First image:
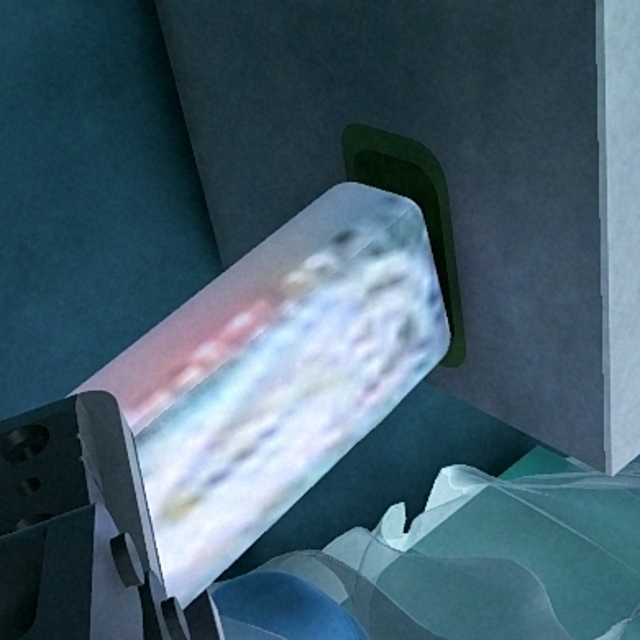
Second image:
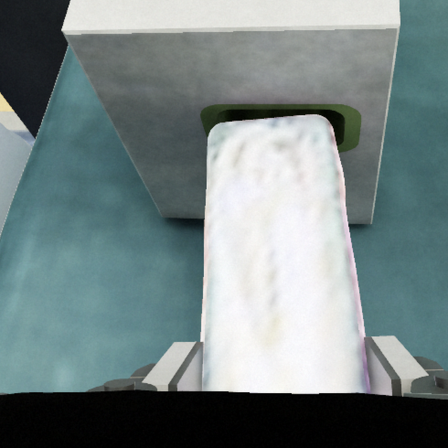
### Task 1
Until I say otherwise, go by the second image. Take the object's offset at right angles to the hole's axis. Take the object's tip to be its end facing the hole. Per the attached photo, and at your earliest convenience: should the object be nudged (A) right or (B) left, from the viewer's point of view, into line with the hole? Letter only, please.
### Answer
A
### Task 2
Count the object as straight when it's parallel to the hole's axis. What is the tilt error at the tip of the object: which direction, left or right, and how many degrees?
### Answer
Left, 6°
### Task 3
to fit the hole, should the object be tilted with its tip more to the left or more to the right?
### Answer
right
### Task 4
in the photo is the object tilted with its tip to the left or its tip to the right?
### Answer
left
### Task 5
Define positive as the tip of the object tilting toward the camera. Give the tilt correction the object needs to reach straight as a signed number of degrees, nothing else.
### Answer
5
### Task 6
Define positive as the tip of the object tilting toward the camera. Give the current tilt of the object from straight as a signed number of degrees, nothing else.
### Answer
-5
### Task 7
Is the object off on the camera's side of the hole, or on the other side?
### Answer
the camera's side
